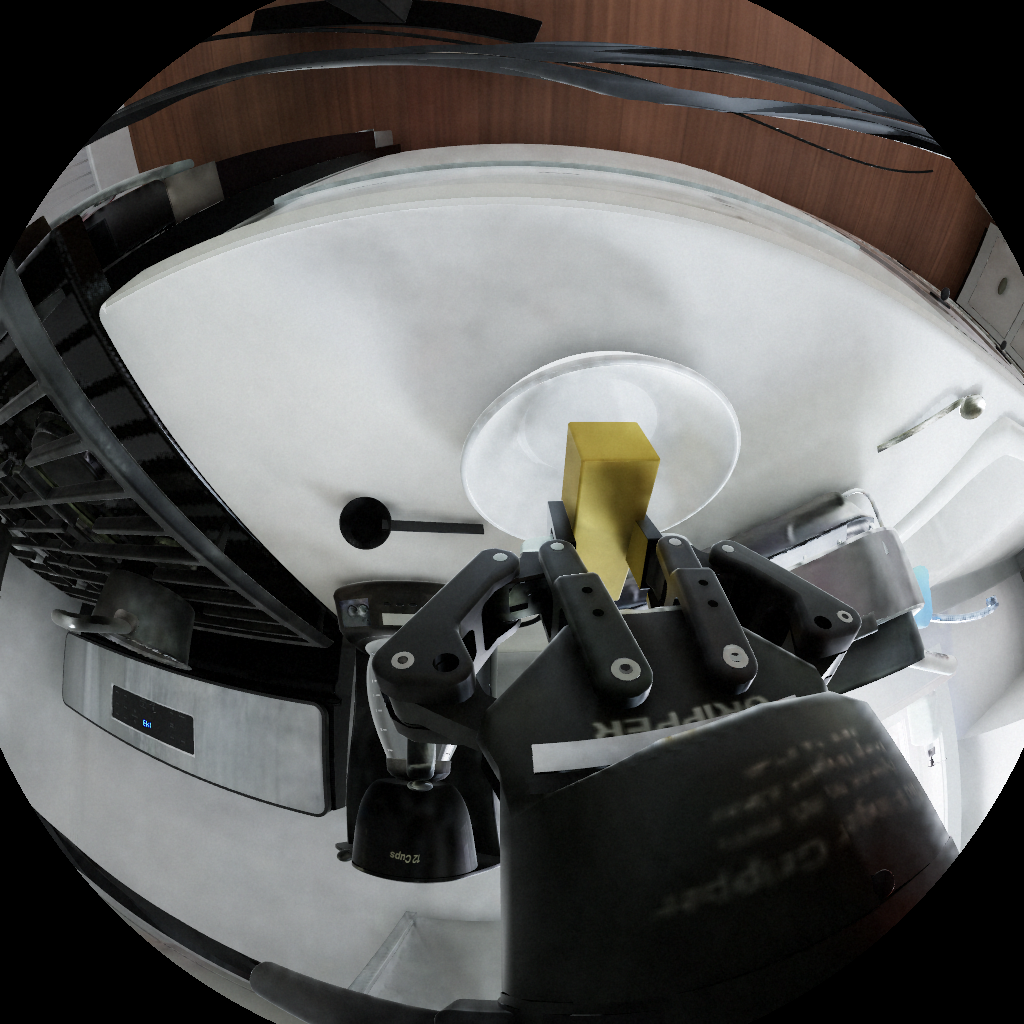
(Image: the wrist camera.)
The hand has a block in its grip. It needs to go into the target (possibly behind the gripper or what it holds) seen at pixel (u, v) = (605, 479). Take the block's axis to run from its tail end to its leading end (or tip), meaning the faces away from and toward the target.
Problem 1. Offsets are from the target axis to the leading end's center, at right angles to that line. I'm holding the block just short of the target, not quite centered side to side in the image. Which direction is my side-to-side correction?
Rightward.
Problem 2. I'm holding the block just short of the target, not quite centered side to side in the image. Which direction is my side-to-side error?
Leftward.
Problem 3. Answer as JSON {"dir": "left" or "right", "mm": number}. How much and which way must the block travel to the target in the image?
{"dir": "right", "mm": 8.0}
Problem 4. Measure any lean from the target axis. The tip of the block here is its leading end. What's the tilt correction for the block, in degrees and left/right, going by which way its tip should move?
4° right
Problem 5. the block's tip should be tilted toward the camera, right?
yes
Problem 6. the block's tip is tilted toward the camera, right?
no
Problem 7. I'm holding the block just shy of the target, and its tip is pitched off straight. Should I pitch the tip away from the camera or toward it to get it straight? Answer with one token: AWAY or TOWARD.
TOWARD
